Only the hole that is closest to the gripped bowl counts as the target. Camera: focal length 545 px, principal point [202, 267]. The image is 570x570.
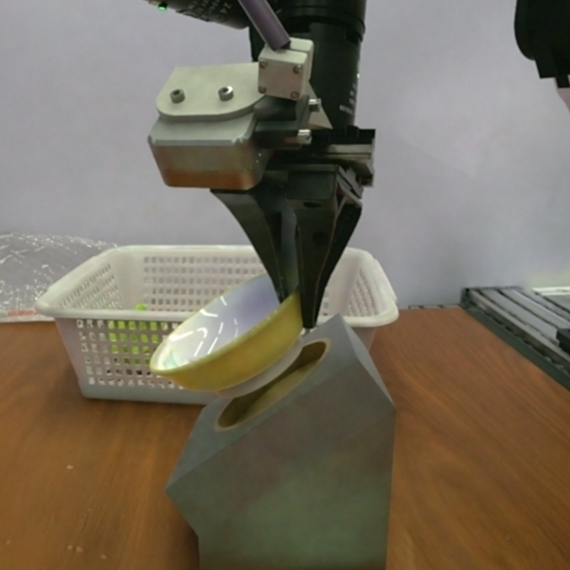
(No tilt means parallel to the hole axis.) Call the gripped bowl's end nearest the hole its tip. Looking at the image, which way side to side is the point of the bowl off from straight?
Left
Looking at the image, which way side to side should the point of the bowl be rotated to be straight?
Right
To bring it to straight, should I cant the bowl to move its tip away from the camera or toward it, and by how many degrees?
Tip toward the camera, 10°
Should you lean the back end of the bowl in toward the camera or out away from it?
away
